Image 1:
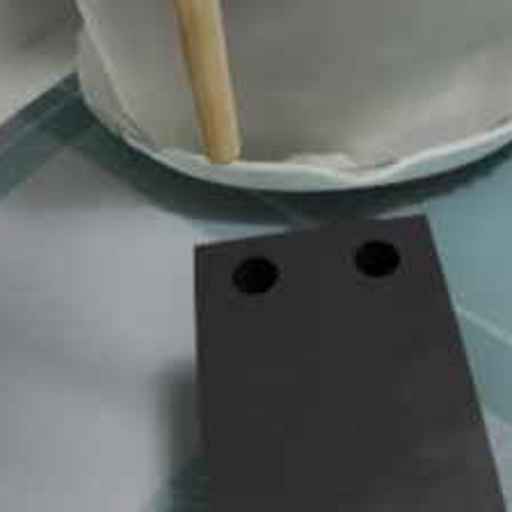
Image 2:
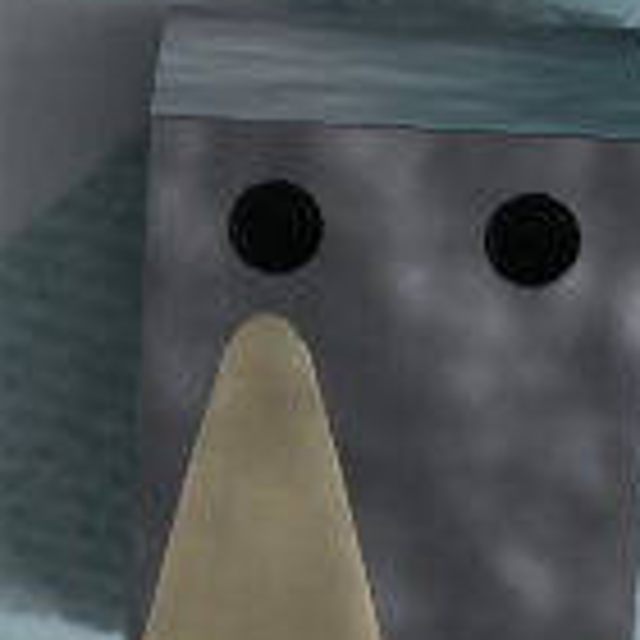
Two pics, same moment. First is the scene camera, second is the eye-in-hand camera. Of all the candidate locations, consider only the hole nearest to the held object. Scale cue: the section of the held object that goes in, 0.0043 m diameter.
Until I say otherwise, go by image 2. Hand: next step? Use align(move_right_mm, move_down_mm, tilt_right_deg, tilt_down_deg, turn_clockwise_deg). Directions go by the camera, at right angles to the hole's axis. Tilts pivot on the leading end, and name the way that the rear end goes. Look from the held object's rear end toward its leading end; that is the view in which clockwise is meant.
align(0.3, -1.5, 0, 12, 0)
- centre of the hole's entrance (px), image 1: (254, 275)
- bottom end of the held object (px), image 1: (224, 160)
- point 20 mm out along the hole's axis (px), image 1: (227, 156)
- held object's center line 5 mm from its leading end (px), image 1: (215, 115)
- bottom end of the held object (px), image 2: (266, 344)
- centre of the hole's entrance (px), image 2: (275, 227)
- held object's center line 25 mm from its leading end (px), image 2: (266, 365)
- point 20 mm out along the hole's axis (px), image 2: (272, 313)
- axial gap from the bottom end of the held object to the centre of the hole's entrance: 20.9 mm
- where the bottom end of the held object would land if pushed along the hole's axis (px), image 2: (270, 252)
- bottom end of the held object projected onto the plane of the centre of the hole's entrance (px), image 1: (253, 285)
